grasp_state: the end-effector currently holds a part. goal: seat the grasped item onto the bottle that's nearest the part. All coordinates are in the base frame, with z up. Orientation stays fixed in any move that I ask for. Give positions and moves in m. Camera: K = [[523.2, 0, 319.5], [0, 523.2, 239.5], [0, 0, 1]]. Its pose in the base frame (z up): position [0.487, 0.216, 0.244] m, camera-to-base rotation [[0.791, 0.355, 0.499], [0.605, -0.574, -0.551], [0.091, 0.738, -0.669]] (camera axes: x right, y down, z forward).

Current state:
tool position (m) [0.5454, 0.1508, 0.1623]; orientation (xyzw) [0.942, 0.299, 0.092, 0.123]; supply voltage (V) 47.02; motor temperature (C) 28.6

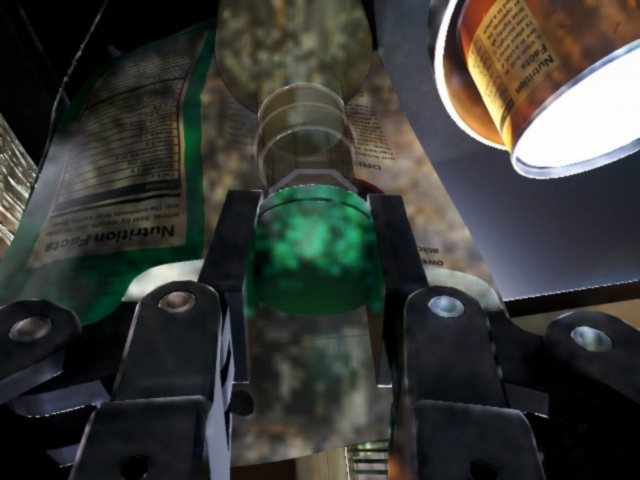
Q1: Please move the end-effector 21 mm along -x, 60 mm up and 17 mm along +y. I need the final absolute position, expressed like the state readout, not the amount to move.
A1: [0.5244, 0.1678, 0.2223]
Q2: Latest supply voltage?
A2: 47.02 V
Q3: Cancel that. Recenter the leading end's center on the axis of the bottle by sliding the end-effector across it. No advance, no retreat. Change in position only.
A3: [-0.0001, -0.0001, 0.0000]
